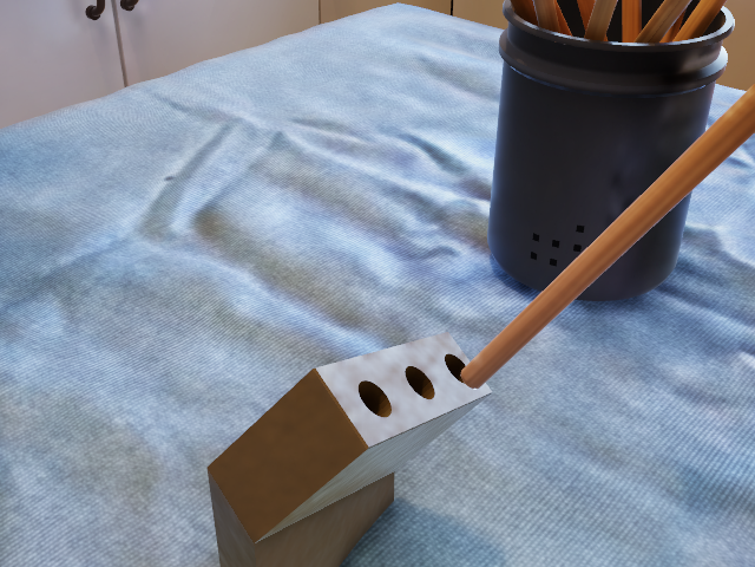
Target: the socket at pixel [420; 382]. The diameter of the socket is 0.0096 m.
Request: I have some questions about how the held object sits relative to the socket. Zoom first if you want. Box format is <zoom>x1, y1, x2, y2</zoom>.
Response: <zoom>350, 290, 580, 520</zoom>
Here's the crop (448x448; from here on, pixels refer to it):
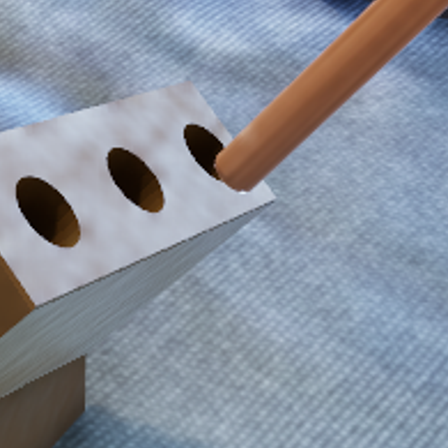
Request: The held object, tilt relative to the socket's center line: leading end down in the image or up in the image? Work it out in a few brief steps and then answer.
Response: Leading end at (226, 179)
30 mm back along its center line: (411, 3)
If it were straight, that would be at (417, 22)
The difference has a component of 18.1 px up in the image
At about 9.15 px/mm, that's 18.1 / 9.15 = 2.0 mm
Its rear end leans asin(2.0 / 30) = 4° that way, so its leading end points down in the image
Final answer: Down
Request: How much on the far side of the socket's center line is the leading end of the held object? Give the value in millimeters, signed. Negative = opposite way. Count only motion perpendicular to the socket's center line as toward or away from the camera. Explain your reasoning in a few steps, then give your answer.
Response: Leading end at (226, 179), socket at (135, 179)
Gap along the axis ≈ 11.8 mm
Pushed straight in, it lands at (158, 236)
Its miss has a component of 18.6 px towards the camera
Scale that way ≈ 3.93 px/mm
Offset = 18.6 / 3.93 = 4.7 mm
Final answer: -4.7
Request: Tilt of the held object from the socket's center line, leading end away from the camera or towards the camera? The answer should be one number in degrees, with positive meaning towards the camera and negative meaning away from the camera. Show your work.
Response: If it were straight, the held object would be seen about 64° from end-on
It's seen about 72° from end-on
Its rear end leans 72 - 64 = 8° away from the camera, so its leading end points towards the camera
Final answer: 8
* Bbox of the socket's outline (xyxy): [106, 147, 164, 212]
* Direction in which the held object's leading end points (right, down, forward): [-0.66, 0.69, 0.30]
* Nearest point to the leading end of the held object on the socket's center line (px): (202, 123)
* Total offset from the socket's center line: 8.4 mm
